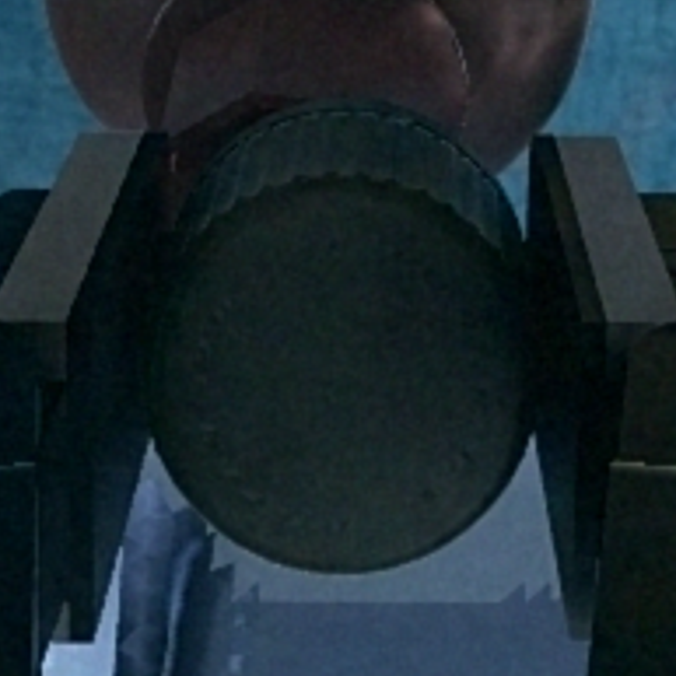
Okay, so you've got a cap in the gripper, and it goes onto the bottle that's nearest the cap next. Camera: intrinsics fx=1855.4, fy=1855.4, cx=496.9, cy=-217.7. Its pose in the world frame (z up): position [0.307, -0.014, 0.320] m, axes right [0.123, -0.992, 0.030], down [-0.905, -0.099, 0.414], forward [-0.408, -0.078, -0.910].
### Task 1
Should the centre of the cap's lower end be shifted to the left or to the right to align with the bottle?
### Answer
Left

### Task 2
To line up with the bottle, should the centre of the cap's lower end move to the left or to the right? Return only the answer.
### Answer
Left

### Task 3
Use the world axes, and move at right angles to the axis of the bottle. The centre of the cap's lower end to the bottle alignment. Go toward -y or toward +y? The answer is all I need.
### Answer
+y

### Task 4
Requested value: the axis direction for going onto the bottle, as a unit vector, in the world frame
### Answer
[0.00, 0.00, -1.00]

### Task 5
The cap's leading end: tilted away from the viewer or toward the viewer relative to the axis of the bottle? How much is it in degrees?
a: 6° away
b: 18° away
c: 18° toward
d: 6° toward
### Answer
b

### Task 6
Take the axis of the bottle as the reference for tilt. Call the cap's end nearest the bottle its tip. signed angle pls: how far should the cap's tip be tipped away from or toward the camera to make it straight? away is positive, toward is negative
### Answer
-18°

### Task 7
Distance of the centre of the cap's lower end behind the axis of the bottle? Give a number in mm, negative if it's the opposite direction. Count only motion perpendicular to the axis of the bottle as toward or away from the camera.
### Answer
2

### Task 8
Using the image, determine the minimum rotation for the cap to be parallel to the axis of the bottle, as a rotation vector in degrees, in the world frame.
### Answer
[1, -18, 0]
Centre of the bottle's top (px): (287, 216)
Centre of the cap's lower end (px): (349, 281)
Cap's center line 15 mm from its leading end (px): (343, 357)
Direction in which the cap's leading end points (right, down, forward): [-0.05, -0.11, 0.99]
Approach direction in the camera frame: [-0.03, -0.41, 0.91]
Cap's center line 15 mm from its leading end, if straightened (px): (340, 414)
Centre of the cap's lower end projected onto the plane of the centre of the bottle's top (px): (351, 239)
